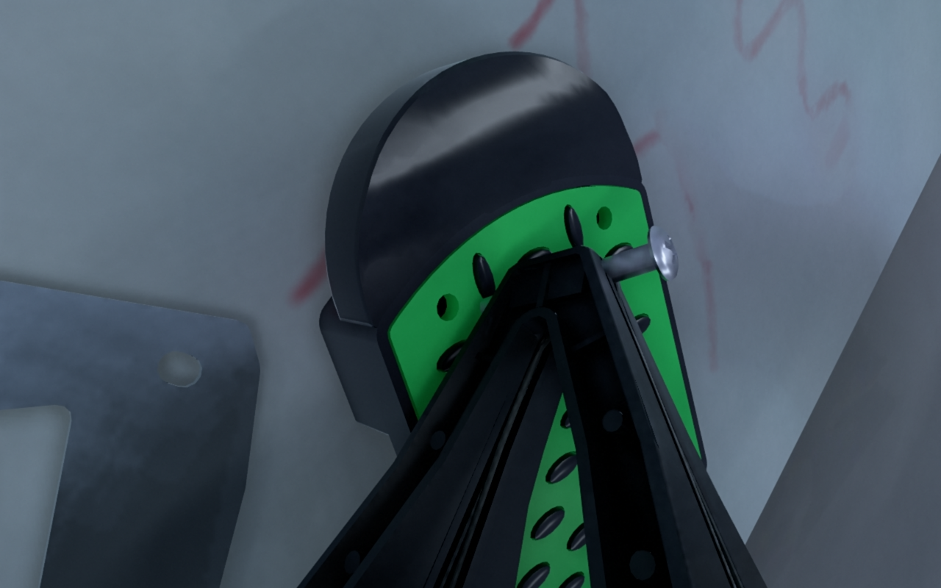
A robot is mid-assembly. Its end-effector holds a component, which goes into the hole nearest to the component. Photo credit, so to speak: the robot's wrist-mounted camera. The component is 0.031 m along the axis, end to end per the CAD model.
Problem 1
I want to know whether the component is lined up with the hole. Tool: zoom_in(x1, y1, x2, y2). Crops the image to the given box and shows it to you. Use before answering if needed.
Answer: zoom_in(340, 170, 660, 490)
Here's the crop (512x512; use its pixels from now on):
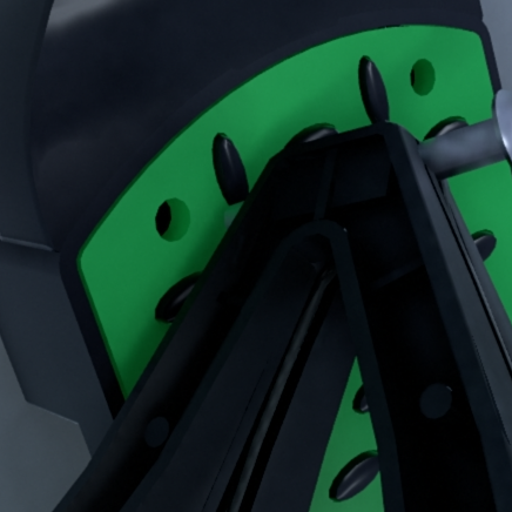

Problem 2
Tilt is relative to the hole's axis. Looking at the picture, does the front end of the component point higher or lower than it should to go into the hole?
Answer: lower

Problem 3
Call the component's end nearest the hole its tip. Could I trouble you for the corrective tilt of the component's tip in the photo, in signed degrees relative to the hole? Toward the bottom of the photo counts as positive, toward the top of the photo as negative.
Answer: -22°

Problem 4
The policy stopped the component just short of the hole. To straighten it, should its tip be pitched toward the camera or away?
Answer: Its tip should be pitched away from the camera.

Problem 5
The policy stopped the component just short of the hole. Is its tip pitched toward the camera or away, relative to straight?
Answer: Its tip is pitched toward the camera.

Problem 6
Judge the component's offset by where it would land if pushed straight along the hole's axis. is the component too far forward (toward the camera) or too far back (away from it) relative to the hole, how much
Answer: too far back, 5.7 mm

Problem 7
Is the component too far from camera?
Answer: Yes
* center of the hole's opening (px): [173, 220]
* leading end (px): [235, 224]
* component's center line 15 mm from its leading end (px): [368, 181]
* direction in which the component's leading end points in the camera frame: [-0.81, 0.28, 0.52]
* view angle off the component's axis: 60°
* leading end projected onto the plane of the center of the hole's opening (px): [218, 222]
